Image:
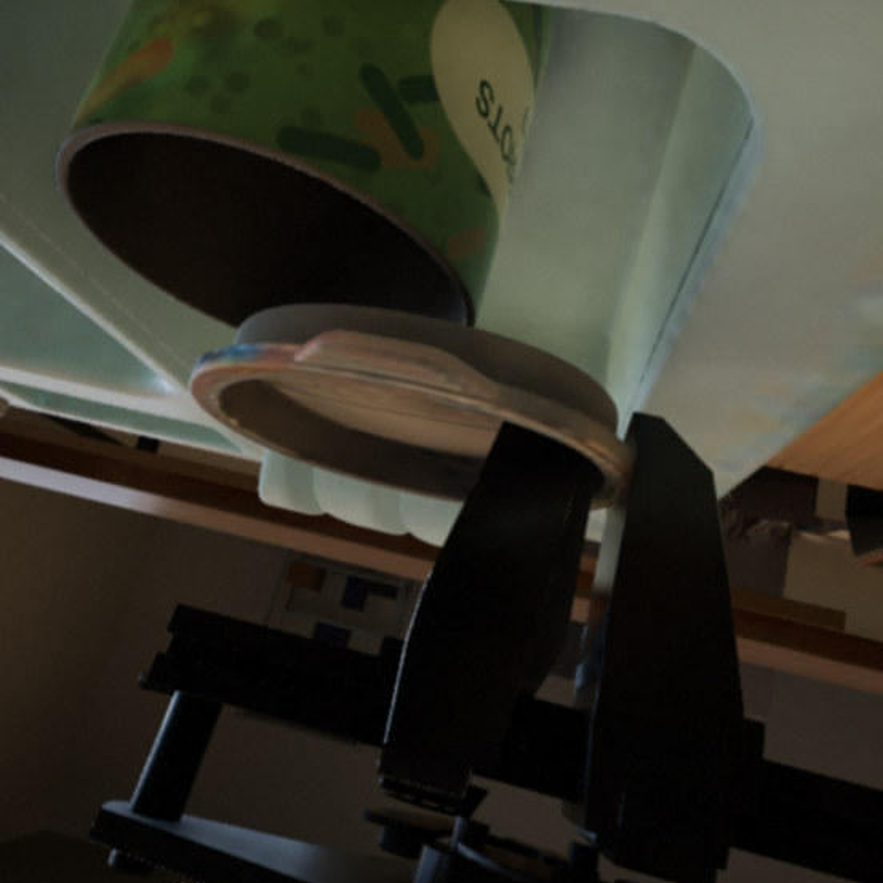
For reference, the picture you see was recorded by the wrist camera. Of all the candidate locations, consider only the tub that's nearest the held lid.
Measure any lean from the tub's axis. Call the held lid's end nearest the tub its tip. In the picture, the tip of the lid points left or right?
left

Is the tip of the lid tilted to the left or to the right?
The tip is tilted to the left.

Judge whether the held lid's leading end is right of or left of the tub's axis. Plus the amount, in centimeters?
2.66 cm right

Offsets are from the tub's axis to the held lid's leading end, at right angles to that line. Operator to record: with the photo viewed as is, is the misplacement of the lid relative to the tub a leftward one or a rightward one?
Rightward

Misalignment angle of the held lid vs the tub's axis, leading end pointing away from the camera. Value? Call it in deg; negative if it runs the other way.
0

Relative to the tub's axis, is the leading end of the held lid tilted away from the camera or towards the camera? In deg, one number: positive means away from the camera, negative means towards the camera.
0

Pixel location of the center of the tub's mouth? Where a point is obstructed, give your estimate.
(277, 275)

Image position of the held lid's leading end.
(427, 392)

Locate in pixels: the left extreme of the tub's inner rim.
(72, 202)

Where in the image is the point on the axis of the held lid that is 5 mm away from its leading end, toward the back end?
(420, 423)

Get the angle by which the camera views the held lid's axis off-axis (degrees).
71

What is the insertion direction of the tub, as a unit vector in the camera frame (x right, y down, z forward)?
[0.24, -0.93, 0.27]

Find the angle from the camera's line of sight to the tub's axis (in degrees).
66

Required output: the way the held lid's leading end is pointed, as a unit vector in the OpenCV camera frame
[0.21, -0.94, 0.26]

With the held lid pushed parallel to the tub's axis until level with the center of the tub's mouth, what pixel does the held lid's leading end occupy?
(446, 325)

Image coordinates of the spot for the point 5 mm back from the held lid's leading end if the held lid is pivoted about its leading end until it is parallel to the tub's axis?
(419, 422)
